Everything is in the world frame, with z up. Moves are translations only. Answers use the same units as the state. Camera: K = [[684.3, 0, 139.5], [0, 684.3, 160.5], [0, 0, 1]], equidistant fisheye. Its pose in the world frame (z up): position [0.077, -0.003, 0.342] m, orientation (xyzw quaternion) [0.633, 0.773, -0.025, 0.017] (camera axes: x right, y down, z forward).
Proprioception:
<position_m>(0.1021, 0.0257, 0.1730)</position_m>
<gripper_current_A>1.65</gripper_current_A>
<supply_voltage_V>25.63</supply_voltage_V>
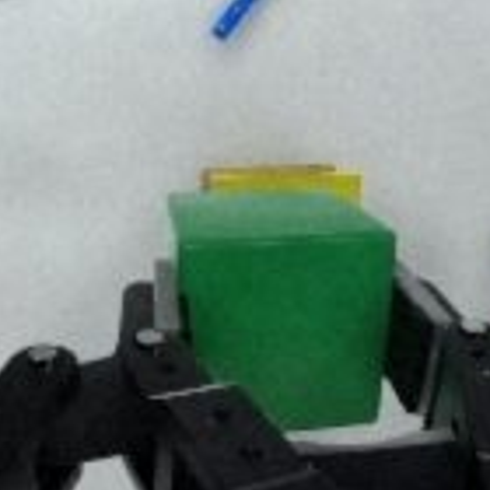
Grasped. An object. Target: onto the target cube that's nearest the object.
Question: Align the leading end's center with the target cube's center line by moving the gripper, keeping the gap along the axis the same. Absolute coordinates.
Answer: (0.0959, 0.0415, 0.1730)
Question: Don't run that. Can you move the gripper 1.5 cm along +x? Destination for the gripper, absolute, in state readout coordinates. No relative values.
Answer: (0.1171, 0.0257, 0.1730)
